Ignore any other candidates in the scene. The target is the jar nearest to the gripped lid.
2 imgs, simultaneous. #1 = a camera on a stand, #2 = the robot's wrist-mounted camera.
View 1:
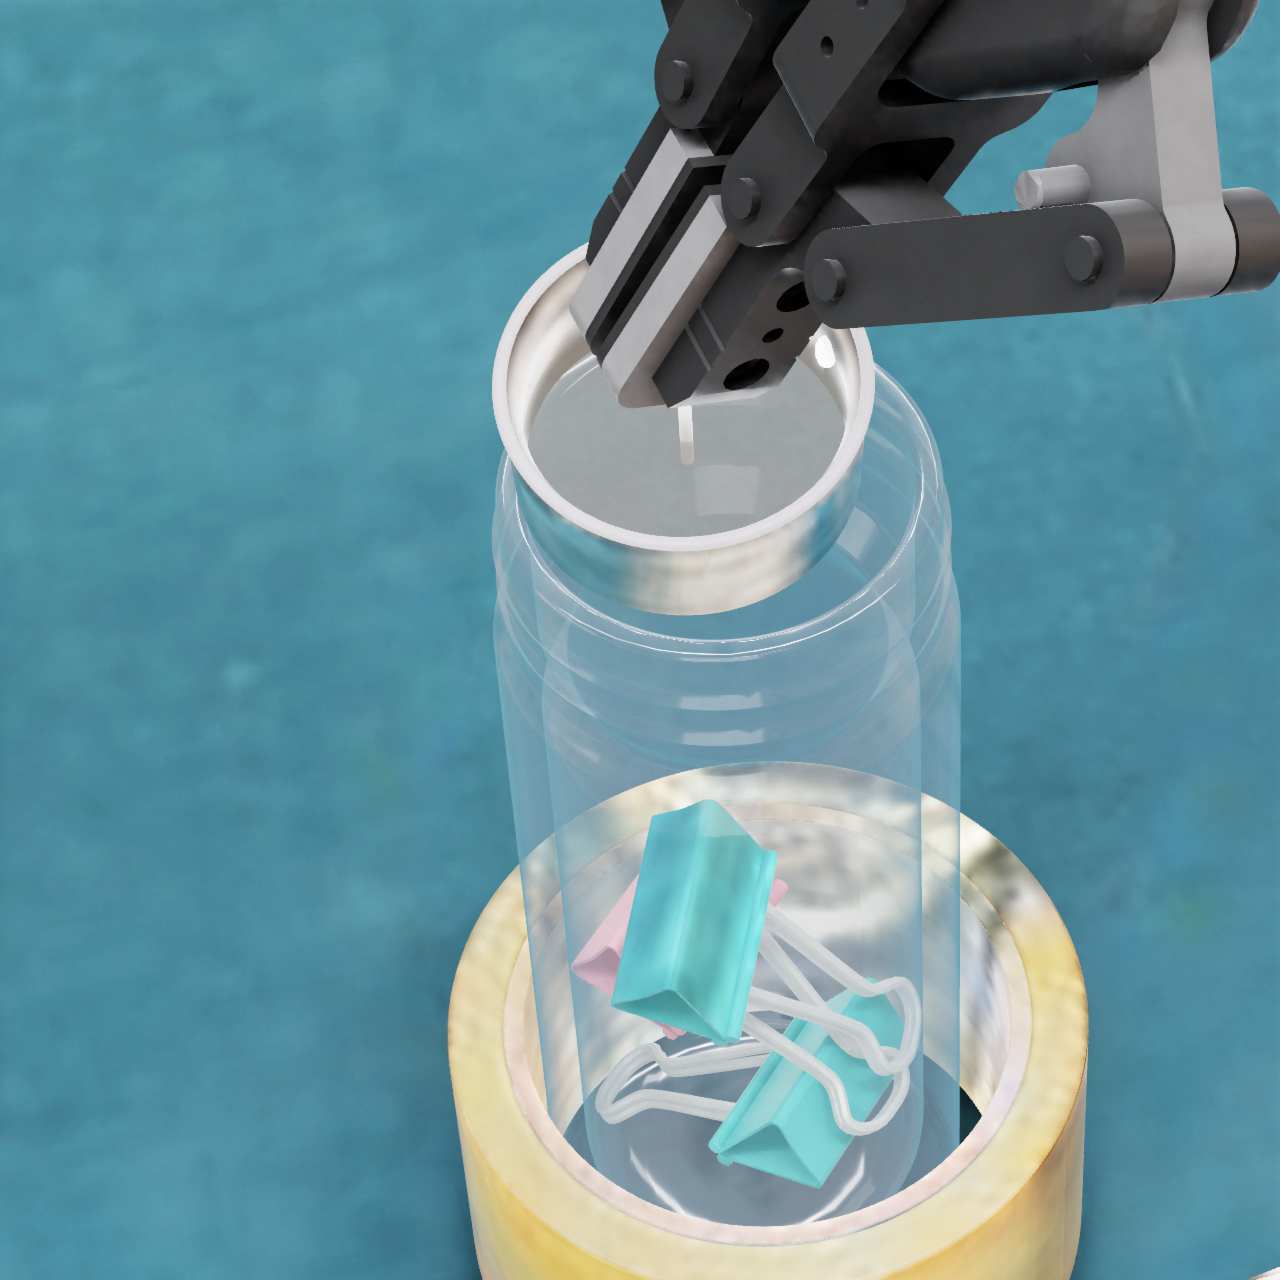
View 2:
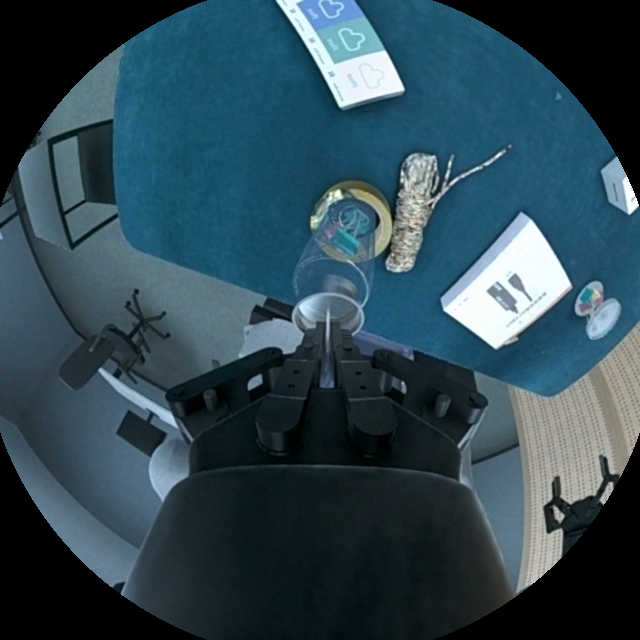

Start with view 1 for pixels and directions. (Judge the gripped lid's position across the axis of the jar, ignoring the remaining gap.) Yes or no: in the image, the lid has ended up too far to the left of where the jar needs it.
Yes
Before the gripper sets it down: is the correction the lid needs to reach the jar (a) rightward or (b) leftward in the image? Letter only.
a
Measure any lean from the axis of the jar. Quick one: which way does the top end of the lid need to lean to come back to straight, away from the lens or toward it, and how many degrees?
Away from the lens, 11°
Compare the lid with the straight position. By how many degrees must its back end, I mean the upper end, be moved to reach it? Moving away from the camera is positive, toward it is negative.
+11°
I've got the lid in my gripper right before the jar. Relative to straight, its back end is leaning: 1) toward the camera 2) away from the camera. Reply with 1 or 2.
1
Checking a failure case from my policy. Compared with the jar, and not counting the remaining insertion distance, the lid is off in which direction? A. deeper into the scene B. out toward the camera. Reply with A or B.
B
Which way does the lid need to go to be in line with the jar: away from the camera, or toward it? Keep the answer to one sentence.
It needs to go away from the camera.
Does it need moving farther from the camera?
Yes.
